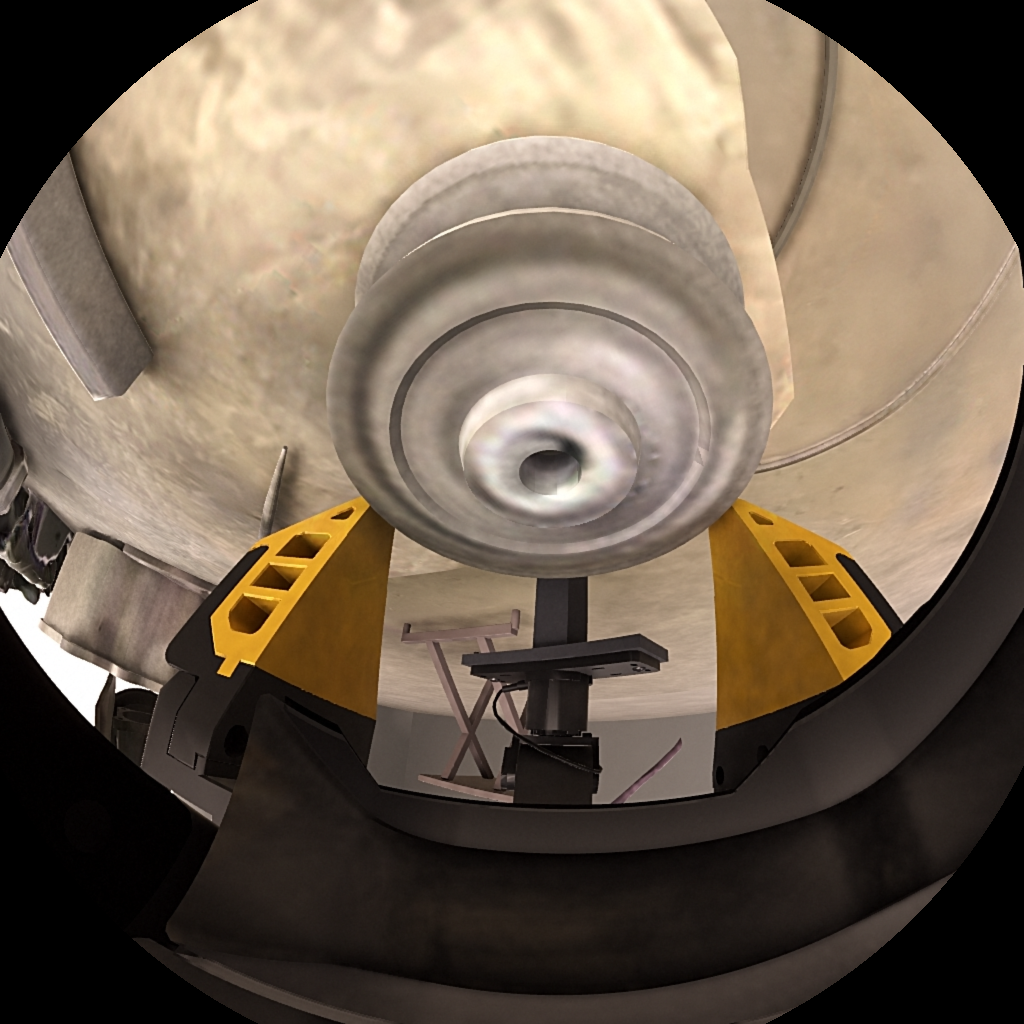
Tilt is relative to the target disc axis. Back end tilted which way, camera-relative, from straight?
Toward the camera.
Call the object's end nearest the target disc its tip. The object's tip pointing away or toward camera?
away
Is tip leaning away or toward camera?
away
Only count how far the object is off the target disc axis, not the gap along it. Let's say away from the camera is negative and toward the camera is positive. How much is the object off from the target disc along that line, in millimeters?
-10.2 mm
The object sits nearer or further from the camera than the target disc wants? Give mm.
Further, 10.2 mm.
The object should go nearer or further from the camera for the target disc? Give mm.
Nearer, 10.2 mm.
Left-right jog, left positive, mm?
0.7 mm
